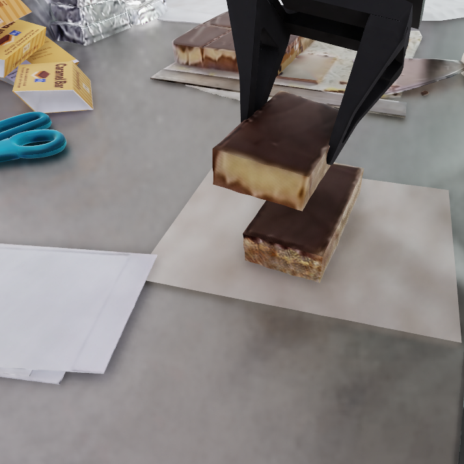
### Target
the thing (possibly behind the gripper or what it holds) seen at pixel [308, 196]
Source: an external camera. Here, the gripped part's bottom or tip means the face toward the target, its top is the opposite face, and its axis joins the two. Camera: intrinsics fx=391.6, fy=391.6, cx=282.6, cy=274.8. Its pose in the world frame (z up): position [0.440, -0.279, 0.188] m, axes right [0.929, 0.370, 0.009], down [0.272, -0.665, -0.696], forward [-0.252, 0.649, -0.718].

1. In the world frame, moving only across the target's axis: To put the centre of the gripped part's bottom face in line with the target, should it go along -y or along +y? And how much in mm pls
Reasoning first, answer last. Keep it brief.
Move right ≈ 16.7 mm, along [0.95, 0.33, 0.00]
Move farther from the camera ≈ -1.3 mm, along [-0.33, 0.95, 0.00]
y: 16.7 × 0.33 + -1.3 × 0.95 = 4.3 mm
Answer: +y, 4.3 mm
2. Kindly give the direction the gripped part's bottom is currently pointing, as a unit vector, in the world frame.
[-0.11, -0.02, -0.99]
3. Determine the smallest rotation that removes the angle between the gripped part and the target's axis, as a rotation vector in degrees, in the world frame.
[1, -6, 0]
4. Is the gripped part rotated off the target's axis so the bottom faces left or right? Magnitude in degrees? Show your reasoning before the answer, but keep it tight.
Bottom at (285, 160)
20 mm back along its center line: (289, 132)
If it were straight, that would be at (286, 132)
The difference has a component of 3.5 px right
At about 1.58 px/mm, that's 3.5 / 1.58 = 2.2 mm
Its top leans asin(2.2 / 20) = 6° that way, so its bottom points left
Answer: Left, 6 deg
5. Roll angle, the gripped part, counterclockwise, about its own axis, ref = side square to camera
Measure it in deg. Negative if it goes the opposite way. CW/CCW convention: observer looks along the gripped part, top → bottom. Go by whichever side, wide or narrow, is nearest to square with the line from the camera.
-18
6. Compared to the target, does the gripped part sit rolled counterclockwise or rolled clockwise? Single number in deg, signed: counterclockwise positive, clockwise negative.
0
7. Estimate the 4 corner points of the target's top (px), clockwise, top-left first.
(299, 153), (363, 166), (320, 254), (240, 233)
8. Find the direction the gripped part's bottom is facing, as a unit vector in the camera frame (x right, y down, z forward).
[-0.12, 0.68, 0.73]
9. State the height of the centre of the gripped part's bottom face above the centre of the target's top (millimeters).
26.7 mm
